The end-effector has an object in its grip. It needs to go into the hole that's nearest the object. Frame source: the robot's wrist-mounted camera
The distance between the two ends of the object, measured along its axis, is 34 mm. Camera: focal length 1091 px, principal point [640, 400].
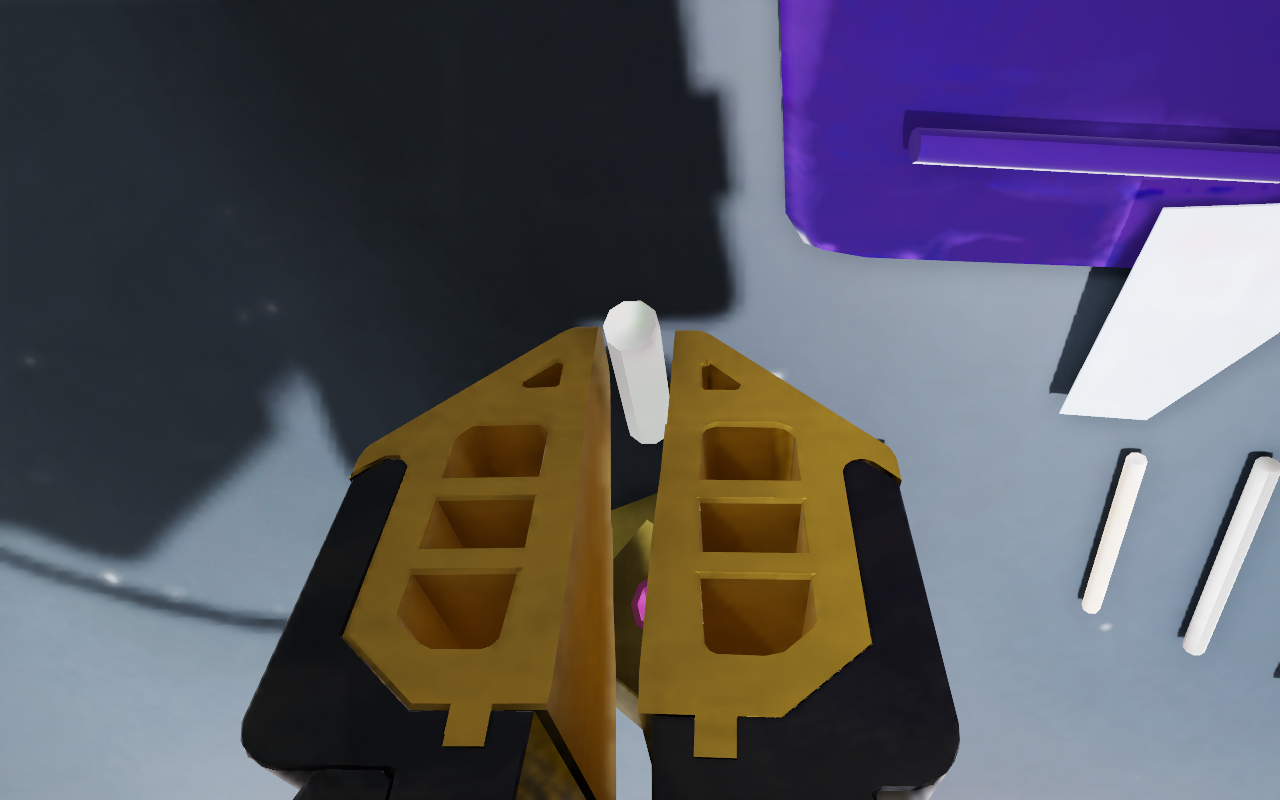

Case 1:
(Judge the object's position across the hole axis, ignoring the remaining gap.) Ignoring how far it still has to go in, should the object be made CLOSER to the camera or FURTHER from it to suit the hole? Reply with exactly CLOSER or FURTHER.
CLOSER
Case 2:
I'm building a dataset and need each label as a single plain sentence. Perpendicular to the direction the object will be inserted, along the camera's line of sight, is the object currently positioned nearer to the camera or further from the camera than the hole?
It is positioned further from the camera.
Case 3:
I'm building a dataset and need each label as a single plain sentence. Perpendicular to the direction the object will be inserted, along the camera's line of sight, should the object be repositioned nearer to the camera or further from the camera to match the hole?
It should be repositioned nearer to the camera.
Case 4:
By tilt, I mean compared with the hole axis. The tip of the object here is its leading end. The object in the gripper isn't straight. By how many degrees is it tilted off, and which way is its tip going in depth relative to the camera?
7°, tip away from the camera
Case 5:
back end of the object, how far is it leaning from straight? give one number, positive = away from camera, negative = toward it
-7°
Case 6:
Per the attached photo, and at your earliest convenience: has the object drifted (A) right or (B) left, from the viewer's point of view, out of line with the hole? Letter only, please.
A
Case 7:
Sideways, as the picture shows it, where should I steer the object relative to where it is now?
Further left
